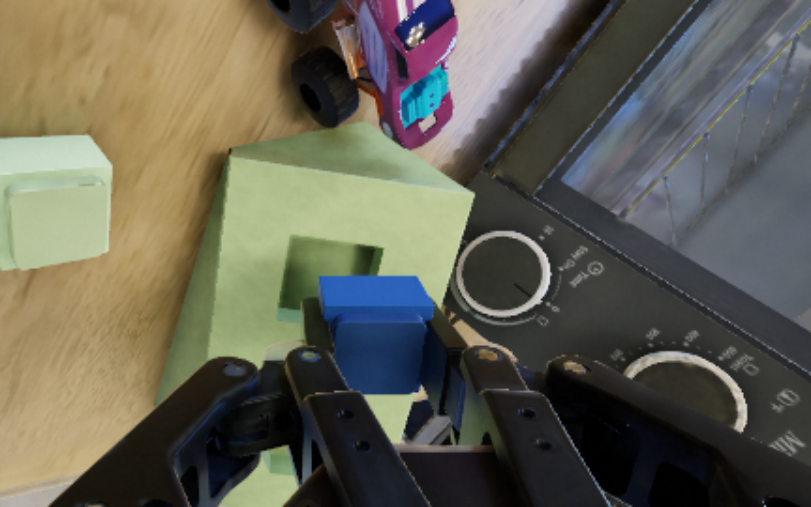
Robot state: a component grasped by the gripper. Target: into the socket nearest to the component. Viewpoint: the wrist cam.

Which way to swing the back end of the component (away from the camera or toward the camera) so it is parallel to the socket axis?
toward
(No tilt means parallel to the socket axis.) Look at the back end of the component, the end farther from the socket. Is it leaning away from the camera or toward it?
Away
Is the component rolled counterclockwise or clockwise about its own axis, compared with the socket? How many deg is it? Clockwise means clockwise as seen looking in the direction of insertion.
8.2 degrees counterclockwise
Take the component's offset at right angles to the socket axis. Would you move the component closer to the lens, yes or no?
Yes
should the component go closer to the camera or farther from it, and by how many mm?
closer to the camera, 4.5 mm
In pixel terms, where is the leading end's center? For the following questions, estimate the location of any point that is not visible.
x=363, y=318
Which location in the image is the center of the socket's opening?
x=328, y=285
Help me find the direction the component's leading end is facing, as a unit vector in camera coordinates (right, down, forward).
[-0.01, -0.46, 0.89]
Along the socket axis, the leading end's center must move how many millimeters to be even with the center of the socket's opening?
25.7 mm
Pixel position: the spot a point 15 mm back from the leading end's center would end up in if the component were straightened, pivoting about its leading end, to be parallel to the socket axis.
x=372, y=339
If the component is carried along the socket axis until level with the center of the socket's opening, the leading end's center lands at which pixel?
x=352, y=288
